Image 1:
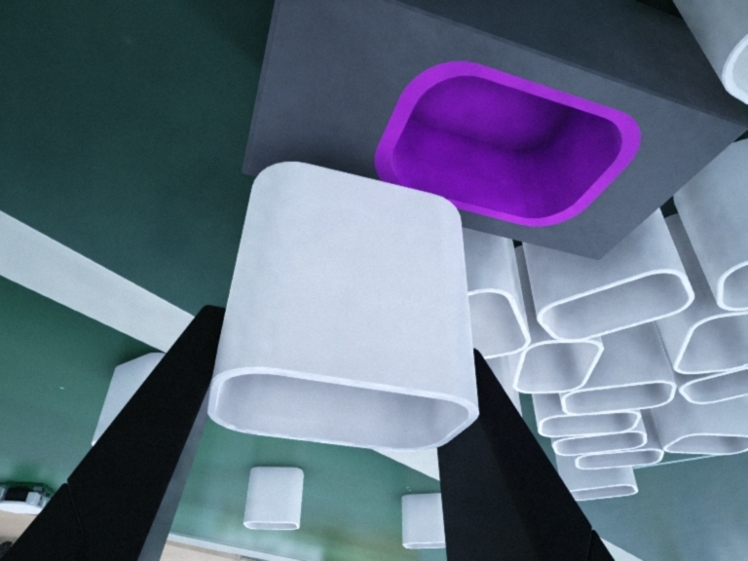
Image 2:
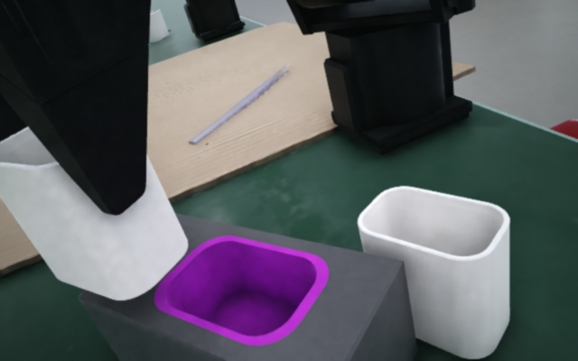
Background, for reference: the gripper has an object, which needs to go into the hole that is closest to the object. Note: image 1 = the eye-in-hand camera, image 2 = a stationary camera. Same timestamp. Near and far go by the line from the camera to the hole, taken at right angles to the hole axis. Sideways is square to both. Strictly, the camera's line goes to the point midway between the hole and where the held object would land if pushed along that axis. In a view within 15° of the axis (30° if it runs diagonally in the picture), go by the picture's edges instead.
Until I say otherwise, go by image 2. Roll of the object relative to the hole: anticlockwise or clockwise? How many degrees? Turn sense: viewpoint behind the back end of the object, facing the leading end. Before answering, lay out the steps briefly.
Across its leading end, its midline runs from (86, 291) to (153, 231)
Matched to the hole, that would run from (85, 291) to (154, 231)
So it's rolled about 2° anticlockwise
=> 2° anticlockwise
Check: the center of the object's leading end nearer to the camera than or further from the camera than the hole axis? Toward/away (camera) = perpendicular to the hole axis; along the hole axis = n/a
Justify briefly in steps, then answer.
Image 2: leading end at (122, 259), hole at (238, 281)
Image 1: leading end at (353, 222), hole at (504, 156)
Let g be the gap along the axis, d the offset away from image 2's camera, and s the offset to the right in image 2
s ≈ -27.5 mm
In image 2 it looks 20.4 mm out along the axis: 0.77 g + 0.63 d + 0.08 s = 20.4
In image 1 it looks 5.9 mm out along the axis: 0.69 g - 0.67 d - 0.28 s = 5.9
Solving: g = 14.7 mm, d = 17.9 mm
=> Further
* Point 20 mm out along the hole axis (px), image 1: (517, 227)
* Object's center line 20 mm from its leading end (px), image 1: (348, 303)
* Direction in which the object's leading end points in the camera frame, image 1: [0.02, -0.82, 0.58]
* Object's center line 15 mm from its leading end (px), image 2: (99, 220)
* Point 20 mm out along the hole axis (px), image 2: (217, 230)
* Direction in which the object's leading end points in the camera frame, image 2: [0.25, 0.83, 0.49]
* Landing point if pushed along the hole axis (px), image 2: (141, 293)
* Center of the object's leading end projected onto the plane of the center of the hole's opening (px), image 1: (355, 172)
